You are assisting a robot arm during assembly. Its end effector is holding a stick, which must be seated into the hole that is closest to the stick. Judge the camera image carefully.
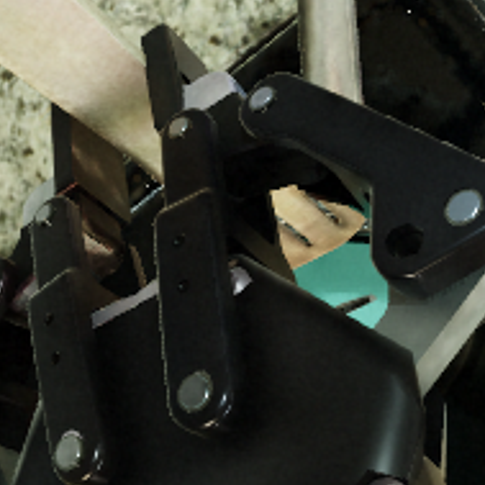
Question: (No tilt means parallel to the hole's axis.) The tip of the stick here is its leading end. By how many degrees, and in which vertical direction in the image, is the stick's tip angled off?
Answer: 10° down

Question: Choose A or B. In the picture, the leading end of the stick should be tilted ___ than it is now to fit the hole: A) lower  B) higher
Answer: B

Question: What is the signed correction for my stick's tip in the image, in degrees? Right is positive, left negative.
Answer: -13°

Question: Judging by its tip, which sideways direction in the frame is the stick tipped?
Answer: Right

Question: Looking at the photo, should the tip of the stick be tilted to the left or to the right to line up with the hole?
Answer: To the left.

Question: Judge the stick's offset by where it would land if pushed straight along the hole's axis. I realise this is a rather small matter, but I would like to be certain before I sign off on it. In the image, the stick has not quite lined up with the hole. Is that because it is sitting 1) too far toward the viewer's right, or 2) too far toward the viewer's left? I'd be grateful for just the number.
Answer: 1

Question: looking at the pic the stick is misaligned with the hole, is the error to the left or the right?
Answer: to the right

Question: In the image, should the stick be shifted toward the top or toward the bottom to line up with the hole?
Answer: Toward the bottom

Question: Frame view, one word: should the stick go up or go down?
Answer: down
